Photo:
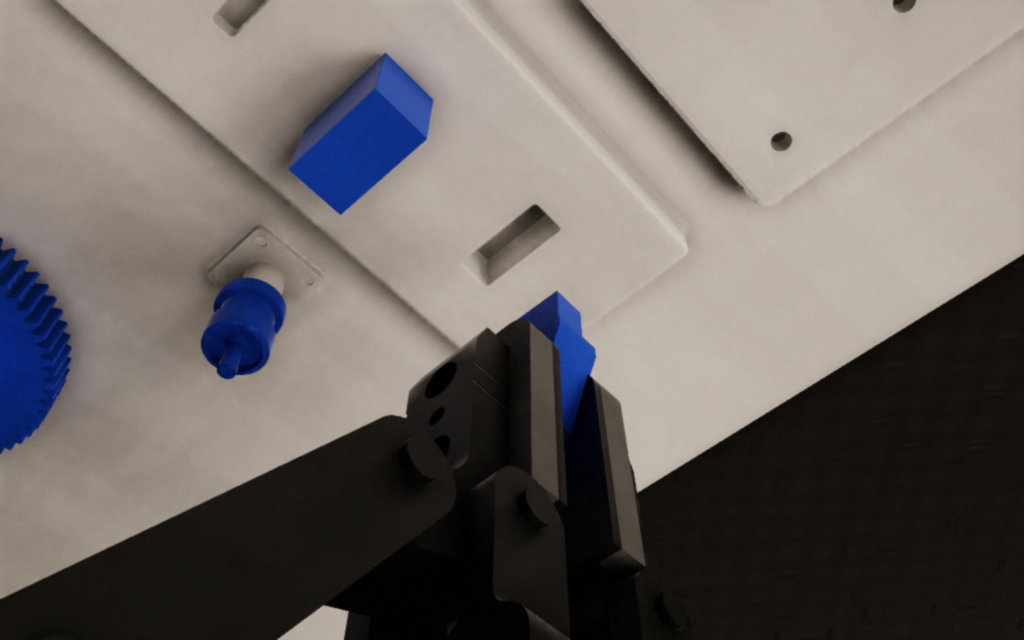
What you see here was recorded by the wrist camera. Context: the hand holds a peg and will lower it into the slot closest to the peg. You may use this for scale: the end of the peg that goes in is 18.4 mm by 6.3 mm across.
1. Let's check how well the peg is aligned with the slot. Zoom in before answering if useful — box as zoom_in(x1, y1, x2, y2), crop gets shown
zoom_in(410, 110, 710, 410)
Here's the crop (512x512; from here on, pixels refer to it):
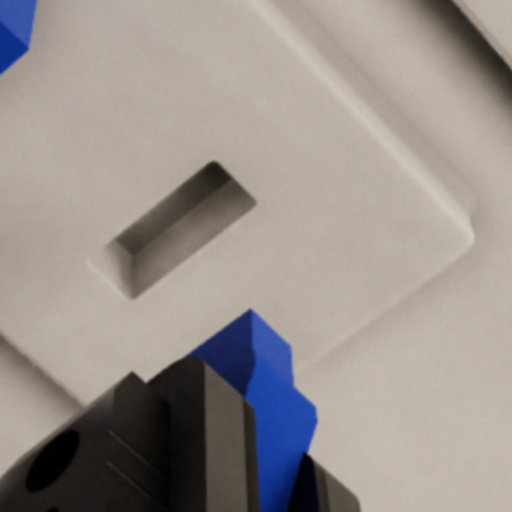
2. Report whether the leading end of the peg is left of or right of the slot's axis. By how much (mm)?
Right, 3.2 mm
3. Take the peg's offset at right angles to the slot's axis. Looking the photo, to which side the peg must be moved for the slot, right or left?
Left
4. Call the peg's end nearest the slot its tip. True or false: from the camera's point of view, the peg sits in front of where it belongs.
False
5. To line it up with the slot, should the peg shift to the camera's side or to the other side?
the camera's side
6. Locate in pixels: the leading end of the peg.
[202, 377]
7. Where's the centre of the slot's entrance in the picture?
[171, 232]
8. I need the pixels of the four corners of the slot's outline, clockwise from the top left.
[86, 260], [213, 159], [258, 203], [131, 302]
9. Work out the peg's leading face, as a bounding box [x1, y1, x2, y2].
[115, 308, 291, 442]
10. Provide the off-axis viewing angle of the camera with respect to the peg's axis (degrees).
36 degrees
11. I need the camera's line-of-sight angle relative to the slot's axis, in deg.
30 degrees
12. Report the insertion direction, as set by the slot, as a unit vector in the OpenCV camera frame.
[0.00, -0.57, 0.82]
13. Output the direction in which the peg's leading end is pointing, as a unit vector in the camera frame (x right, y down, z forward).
[0.01, -0.58, 0.81]
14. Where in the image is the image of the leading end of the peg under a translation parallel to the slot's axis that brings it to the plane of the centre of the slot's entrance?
[199, 247]
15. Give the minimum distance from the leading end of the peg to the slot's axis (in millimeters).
3.8 mm
